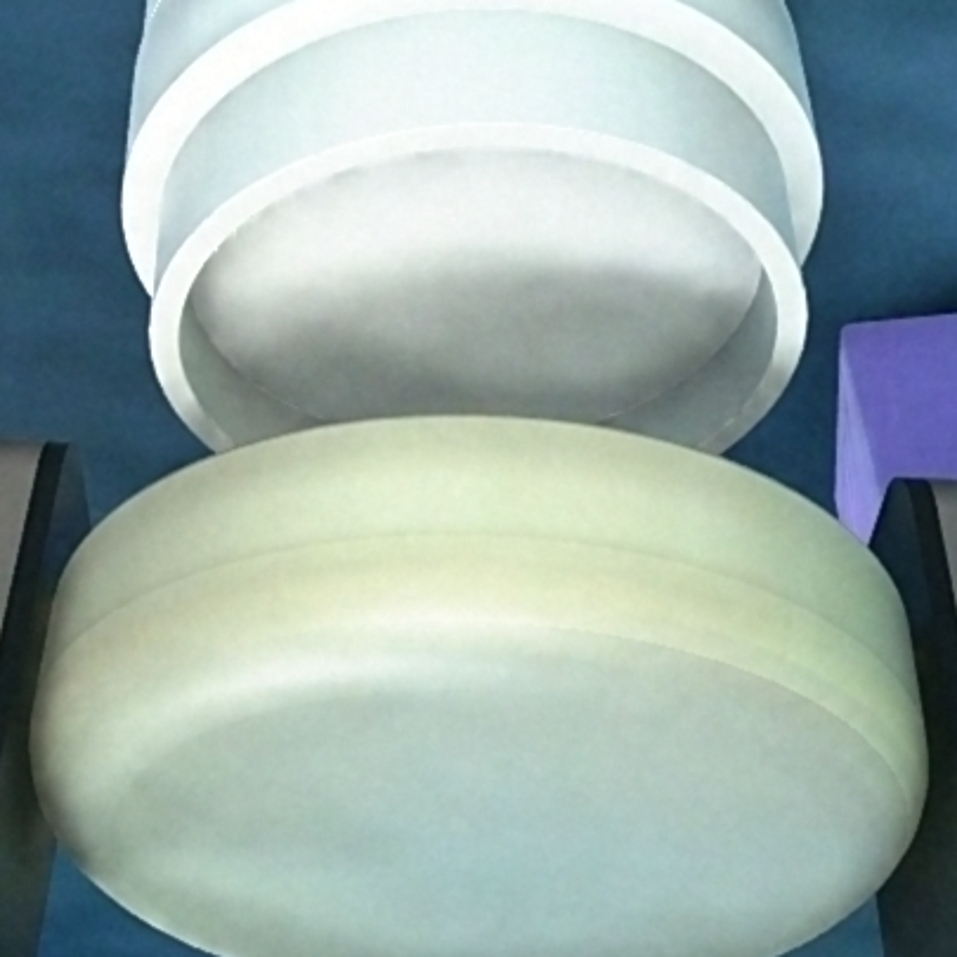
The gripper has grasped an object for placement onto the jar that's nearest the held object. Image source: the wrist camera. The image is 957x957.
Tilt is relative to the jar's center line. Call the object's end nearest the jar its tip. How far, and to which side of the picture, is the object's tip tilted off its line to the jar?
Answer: 3° to the right
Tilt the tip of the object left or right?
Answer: Left
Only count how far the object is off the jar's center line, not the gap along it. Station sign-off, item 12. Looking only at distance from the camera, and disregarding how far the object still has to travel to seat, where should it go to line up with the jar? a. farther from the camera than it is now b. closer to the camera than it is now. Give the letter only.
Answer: b
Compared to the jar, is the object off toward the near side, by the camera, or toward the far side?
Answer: Toward the far side, 9 mm.
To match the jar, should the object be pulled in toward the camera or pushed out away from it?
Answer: Pulled in
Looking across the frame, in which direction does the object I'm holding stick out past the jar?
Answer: To the left.
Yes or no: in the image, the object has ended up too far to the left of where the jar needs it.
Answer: Yes
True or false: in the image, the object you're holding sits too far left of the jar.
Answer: True
